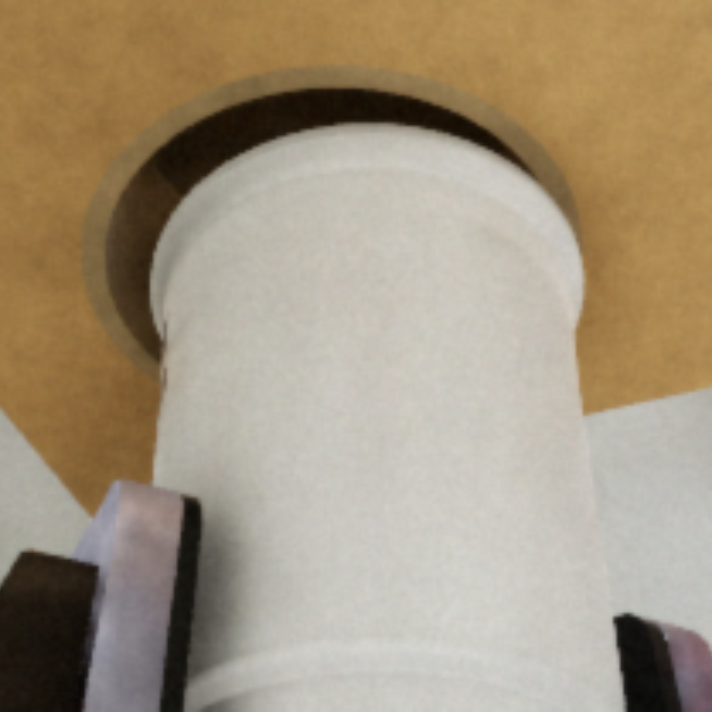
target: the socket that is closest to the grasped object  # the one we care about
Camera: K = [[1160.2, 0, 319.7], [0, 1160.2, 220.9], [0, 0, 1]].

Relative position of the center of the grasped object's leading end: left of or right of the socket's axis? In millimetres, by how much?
Right, 3.6 mm

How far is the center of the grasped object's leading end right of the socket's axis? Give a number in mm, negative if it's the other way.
3.6

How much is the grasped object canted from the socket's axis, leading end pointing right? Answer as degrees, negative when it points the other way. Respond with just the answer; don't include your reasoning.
1

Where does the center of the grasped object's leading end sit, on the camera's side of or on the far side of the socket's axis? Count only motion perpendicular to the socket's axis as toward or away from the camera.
Far side

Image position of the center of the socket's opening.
(332, 274)

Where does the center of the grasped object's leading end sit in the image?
(365, 290)

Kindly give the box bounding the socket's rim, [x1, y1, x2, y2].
[105, 88, 557, 418]

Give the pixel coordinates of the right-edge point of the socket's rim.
(558, 263)

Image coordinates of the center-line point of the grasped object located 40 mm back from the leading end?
(374, 624)

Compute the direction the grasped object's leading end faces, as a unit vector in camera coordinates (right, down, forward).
[0.01, -0.66, 0.75]

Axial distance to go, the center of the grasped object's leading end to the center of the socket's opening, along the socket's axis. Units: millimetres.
0.7 mm

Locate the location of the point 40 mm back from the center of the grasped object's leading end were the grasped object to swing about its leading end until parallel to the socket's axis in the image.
(386, 624)

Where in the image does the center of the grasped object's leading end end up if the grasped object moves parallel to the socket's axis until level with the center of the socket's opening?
(365, 286)

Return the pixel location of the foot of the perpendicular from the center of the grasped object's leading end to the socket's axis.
(332, 278)
